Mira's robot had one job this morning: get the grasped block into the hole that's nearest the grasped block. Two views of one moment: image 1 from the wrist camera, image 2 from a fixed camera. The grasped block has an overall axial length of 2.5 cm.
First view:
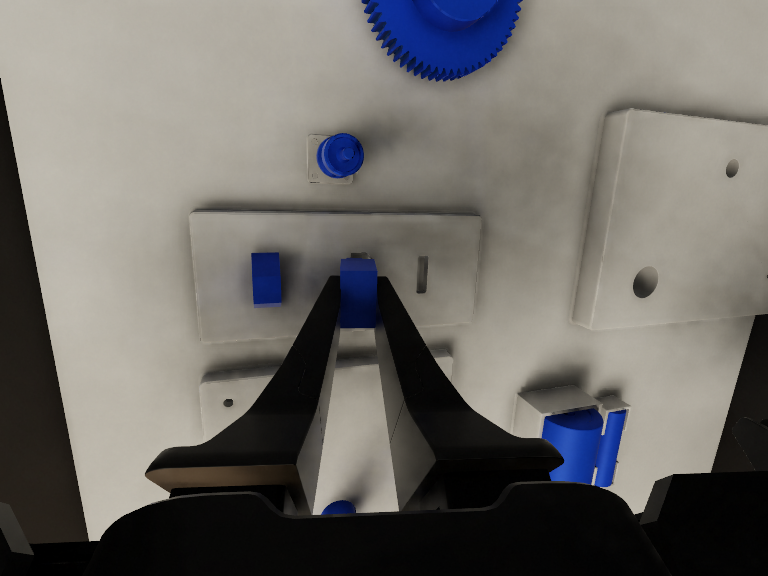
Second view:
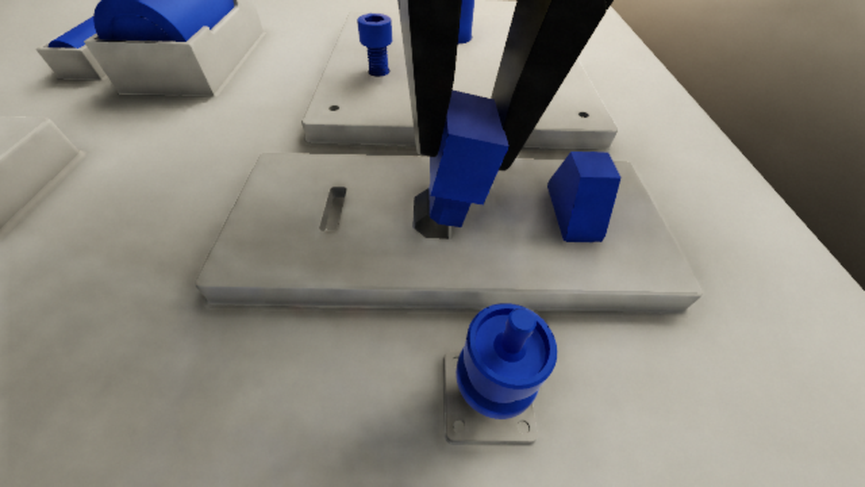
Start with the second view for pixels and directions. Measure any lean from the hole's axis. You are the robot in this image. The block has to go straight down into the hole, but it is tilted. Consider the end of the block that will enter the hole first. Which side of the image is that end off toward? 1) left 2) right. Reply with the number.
1
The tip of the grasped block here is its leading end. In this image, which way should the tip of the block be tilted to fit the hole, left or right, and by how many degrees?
Right, 11.6 degrees
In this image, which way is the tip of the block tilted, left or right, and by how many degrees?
Left, 11.6 degrees
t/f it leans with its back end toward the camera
false
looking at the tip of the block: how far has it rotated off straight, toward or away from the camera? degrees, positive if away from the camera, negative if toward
-5.2°
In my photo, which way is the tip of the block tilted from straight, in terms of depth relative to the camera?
Toward the camera
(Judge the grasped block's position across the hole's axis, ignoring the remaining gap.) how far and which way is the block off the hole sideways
3.0 mm right
